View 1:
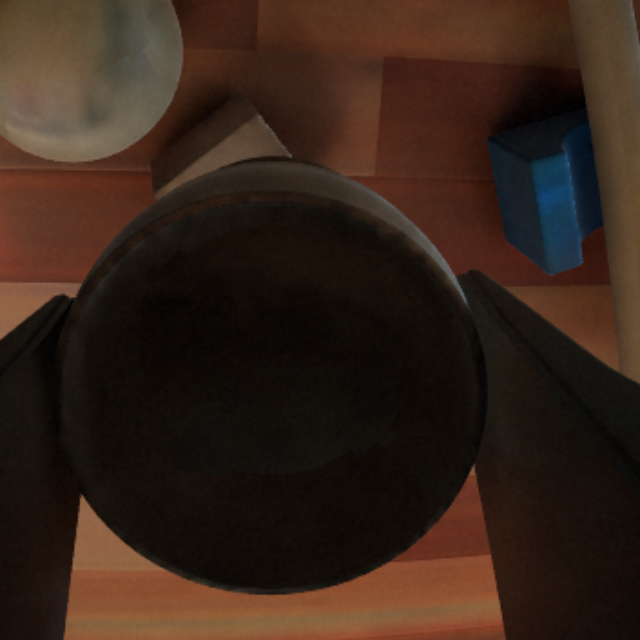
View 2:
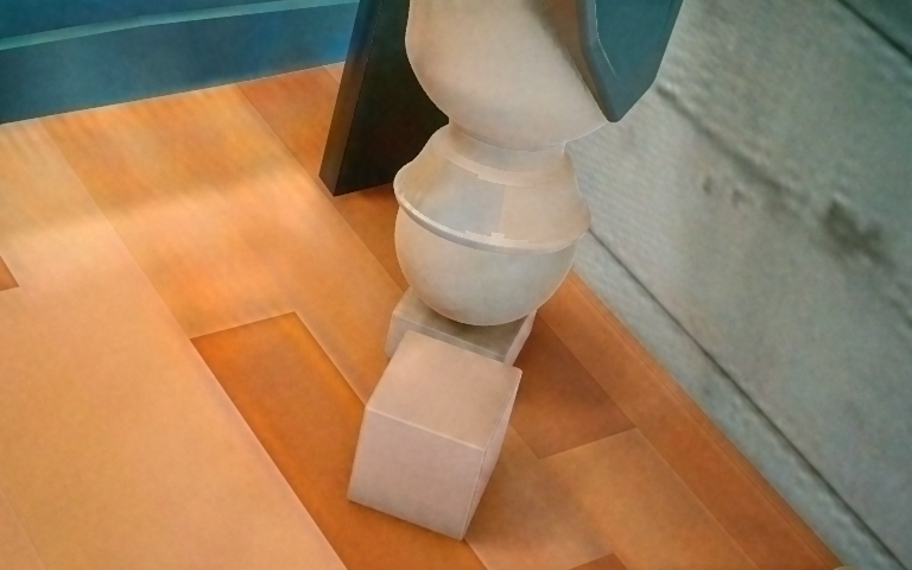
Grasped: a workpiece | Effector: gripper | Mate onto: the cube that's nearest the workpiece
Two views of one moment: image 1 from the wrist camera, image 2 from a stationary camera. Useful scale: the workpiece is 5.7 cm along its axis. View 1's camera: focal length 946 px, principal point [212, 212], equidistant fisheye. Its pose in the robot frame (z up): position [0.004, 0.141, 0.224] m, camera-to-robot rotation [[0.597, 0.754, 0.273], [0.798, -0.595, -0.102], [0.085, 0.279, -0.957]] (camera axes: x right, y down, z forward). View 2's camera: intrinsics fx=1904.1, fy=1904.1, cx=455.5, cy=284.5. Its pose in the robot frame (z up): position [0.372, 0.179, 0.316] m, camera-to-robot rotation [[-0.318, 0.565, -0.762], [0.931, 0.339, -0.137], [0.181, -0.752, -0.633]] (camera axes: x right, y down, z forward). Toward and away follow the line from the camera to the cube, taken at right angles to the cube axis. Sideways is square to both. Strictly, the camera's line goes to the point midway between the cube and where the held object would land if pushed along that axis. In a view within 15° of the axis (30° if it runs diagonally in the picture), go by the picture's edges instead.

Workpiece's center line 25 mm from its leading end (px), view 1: [272, 323]
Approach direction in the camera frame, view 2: [-0.18, 0.75, 0.63]
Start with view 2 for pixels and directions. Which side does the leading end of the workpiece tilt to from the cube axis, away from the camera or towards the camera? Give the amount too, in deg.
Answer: 11° towards
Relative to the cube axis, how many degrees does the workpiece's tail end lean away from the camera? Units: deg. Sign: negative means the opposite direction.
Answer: 11
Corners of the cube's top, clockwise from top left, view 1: [151, 193], [258, 113], [337, 218], [233, 294]
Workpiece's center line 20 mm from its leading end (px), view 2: [509, 121]
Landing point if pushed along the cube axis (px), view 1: [240, 199]
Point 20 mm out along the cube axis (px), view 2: [461, 320]
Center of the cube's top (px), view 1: [245, 206]
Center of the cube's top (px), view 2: [445, 387]
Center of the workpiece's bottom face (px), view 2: [490, 208]
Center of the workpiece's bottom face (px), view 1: [274, 280]
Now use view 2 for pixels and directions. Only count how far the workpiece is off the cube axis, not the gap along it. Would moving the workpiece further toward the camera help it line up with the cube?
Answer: Yes
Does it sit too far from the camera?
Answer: Yes.
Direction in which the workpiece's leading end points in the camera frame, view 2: [-0.18, 0.86, 0.47]
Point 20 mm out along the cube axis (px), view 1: [257, 234]
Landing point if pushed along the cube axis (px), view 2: [447, 381]
